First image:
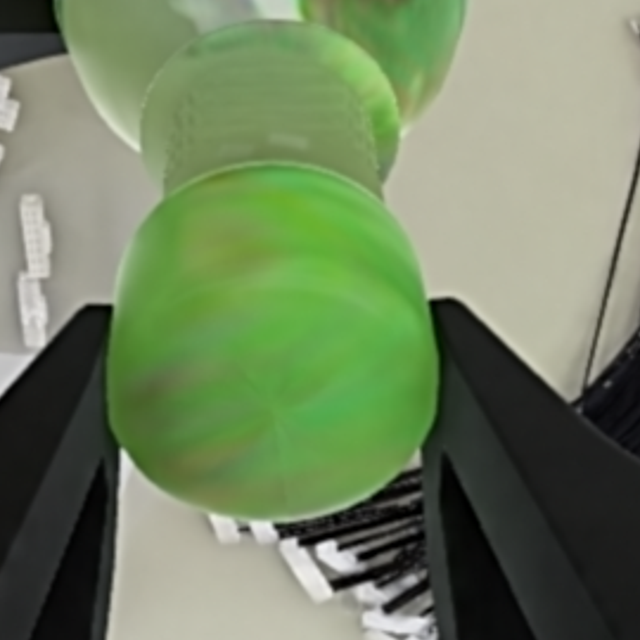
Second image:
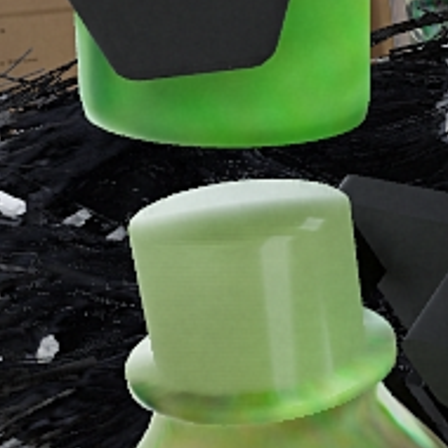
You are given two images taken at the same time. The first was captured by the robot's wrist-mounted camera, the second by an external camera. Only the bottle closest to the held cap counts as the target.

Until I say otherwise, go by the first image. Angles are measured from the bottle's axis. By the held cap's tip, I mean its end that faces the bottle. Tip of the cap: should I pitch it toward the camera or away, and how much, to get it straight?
Toward, 7°
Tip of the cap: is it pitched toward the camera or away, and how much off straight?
Away, 7°
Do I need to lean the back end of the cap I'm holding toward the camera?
No.
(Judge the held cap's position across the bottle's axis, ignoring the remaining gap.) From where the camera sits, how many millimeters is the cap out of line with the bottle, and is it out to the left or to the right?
0.6 mm, to the left
